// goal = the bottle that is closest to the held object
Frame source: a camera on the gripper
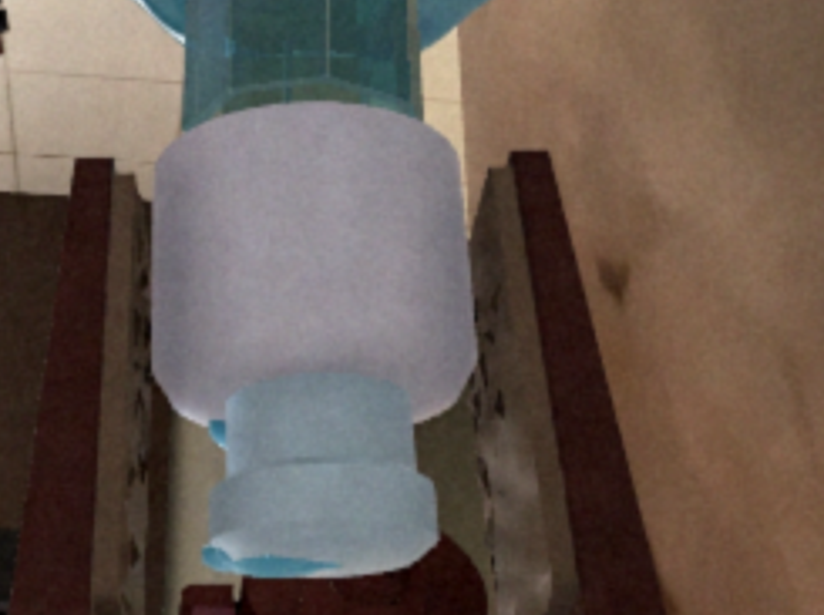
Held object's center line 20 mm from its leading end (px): (313, 367)
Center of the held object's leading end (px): (306, 178)
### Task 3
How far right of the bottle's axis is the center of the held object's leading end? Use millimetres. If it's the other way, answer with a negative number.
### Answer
0.1
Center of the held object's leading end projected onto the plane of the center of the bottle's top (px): (305, 131)
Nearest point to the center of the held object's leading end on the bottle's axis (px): (305, 185)
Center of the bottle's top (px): (305, 138)
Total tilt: 1°
